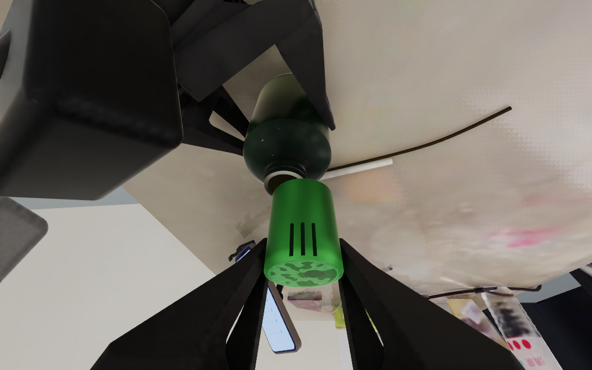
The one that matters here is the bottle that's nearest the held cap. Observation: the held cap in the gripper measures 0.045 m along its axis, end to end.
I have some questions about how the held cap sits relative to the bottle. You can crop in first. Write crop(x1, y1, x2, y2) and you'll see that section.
crop(220, 120, 400, 300)
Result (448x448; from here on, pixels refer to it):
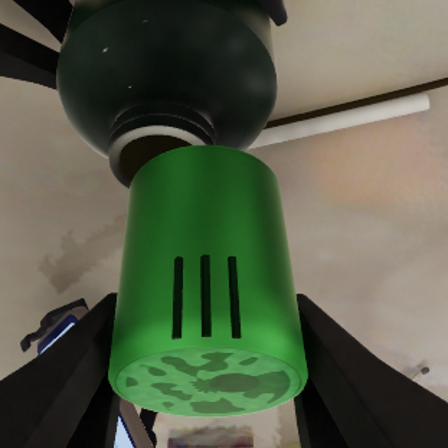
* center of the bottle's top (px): (160, 167)
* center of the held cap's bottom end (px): (204, 196)
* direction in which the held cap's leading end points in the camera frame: [0.01, -0.72, 0.69]
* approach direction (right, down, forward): [0.03, -0.73, 0.68]
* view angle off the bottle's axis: 47.9 degrees
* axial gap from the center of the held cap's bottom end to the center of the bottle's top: 3.5 mm
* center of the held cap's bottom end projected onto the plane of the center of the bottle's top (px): (204, 185)
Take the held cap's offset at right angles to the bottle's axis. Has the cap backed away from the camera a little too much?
Yes
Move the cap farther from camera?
No
